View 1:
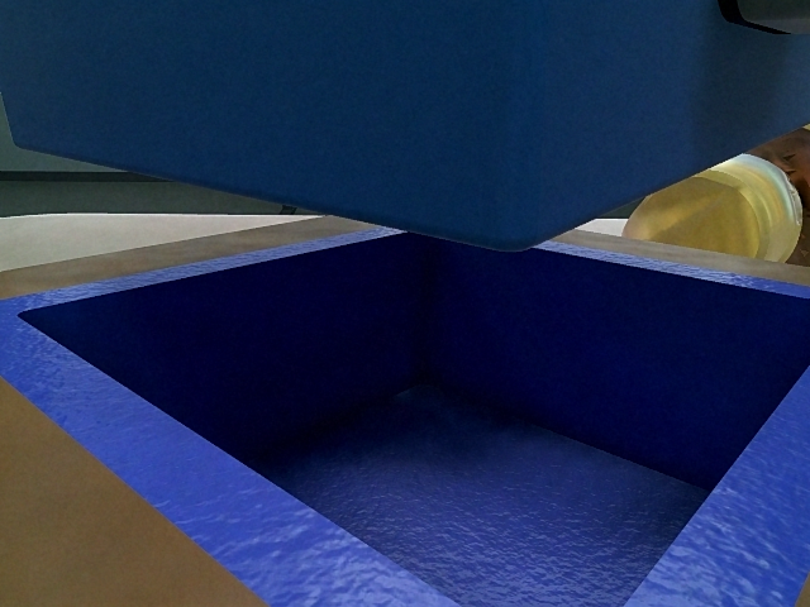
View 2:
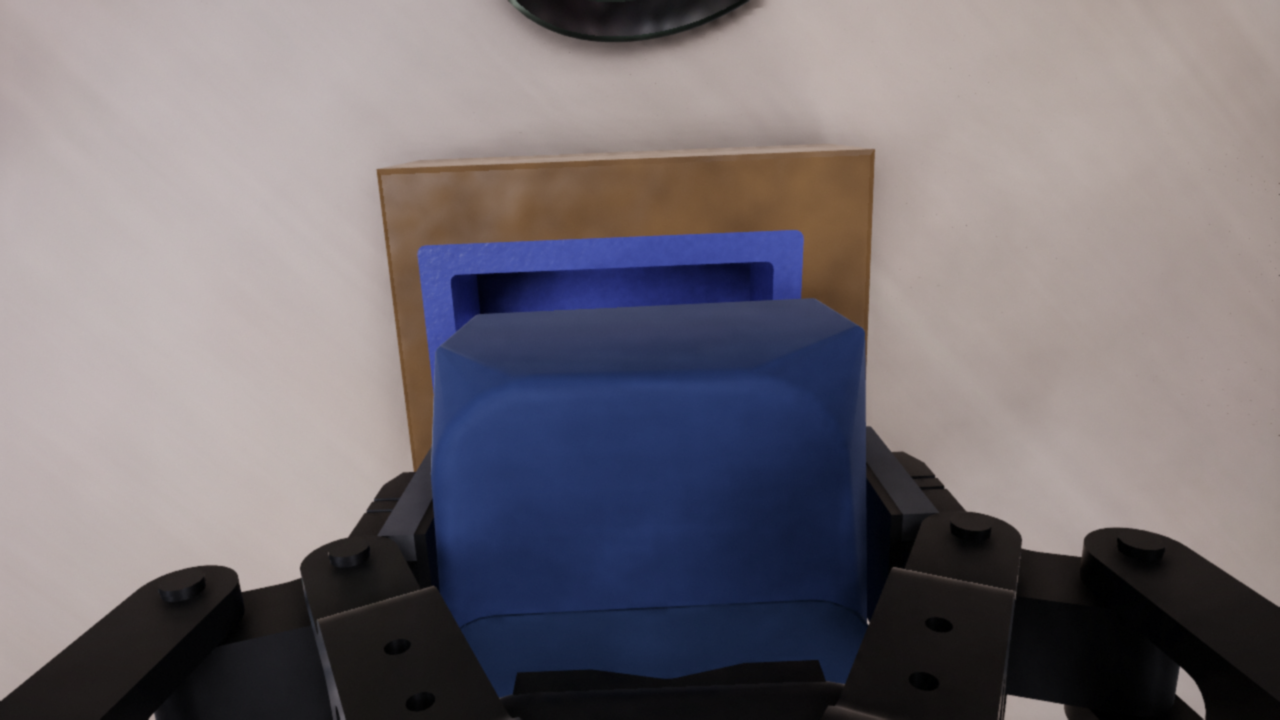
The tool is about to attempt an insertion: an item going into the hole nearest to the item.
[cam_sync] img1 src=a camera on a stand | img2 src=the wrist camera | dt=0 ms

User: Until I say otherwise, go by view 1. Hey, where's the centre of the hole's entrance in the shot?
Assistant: (451, 310)

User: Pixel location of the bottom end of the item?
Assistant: (433, 133)

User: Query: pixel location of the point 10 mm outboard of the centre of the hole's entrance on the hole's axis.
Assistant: (454, 221)

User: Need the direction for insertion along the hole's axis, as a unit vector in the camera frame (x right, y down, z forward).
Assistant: [-0.01, 0.95, 0.32]

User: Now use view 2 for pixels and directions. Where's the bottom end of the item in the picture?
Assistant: (653, 473)

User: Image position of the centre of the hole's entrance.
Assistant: (619, 423)

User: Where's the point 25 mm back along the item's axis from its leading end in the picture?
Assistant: (657, 525)

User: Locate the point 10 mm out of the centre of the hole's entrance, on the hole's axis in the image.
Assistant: (619, 440)

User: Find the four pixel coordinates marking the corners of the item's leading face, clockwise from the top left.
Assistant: (472, 313), (818, 297), (818, 619), (501, 635)

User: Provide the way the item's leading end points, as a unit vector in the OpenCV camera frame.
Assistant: [-0.01, -0.21, 0.98]

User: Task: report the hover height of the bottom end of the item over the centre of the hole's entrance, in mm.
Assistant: 19 mm

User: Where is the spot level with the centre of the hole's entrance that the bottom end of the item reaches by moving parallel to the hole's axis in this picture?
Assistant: (649, 438)

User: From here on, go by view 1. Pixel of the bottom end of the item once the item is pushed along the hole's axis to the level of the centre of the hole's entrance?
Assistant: (429, 291)

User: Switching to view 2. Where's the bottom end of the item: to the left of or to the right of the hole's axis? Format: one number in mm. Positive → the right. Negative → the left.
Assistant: +6

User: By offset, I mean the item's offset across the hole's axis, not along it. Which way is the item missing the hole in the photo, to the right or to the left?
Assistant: It's missing it to the right.

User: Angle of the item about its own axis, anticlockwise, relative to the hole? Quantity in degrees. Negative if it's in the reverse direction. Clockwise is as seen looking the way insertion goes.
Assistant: +0.4

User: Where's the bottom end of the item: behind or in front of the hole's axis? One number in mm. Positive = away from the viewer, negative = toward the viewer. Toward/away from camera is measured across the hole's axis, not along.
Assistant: +4

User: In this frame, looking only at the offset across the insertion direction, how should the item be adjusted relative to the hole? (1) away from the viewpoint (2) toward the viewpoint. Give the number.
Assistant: 2

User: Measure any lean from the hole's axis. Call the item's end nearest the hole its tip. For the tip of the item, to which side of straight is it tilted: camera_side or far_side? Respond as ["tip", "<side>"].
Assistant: ["tip", "far_side"]

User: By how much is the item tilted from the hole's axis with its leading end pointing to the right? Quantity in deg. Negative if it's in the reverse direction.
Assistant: +0.6
